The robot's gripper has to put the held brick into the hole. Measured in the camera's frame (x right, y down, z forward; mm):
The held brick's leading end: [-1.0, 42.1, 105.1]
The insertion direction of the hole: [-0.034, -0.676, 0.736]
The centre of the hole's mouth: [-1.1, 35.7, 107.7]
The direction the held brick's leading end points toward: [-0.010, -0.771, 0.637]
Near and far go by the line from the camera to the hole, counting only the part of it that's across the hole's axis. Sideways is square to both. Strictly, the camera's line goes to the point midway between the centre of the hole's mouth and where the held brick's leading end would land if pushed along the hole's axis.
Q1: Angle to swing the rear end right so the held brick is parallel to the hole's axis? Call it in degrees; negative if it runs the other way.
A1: 1
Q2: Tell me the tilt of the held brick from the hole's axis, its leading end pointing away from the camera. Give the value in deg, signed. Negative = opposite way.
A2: -8
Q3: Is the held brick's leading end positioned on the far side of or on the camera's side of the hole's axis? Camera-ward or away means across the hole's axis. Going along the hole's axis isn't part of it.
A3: far side
